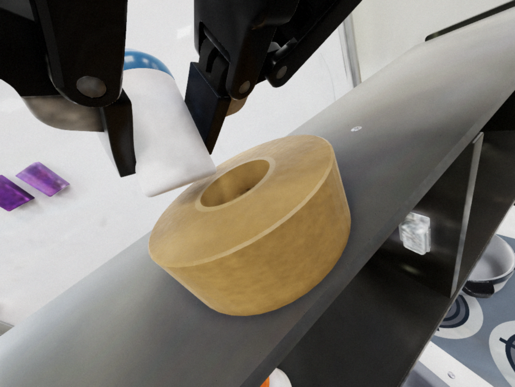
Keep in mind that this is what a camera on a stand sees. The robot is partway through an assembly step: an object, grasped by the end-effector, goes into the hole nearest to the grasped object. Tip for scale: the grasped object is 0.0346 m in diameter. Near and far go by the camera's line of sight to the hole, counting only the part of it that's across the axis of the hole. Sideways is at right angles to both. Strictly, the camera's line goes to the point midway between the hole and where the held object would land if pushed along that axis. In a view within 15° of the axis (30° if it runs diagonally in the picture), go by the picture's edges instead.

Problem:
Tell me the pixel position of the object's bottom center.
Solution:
(184, 185)

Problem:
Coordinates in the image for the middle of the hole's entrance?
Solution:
(234, 180)

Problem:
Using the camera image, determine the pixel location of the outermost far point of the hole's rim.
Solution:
(224, 173)

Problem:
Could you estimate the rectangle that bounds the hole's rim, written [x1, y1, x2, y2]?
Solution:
[200, 159, 269, 206]

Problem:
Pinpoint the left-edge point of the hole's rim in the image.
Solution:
(200, 203)

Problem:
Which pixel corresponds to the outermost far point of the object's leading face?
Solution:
(186, 185)

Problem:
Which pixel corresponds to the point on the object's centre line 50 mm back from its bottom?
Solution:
(138, 80)

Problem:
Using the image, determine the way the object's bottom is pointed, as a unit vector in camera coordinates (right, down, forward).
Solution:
[0.34, 0.93, 0.17]

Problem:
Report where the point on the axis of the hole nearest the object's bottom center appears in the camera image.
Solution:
(226, 168)

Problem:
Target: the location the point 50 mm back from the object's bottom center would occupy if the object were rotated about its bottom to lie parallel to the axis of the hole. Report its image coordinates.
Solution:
(97, 74)

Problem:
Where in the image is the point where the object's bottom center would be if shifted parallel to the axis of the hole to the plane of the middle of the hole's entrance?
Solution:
(193, 195)

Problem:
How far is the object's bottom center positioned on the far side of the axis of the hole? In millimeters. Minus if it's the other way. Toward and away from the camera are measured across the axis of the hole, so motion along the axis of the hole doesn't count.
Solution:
14.9

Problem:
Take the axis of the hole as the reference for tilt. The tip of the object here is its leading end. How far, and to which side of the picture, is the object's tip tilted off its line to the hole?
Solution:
13° to the left

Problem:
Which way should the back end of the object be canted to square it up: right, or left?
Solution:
It should be canted left.

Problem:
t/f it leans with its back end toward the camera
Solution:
false

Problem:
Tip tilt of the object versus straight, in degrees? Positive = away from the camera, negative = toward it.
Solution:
-15°
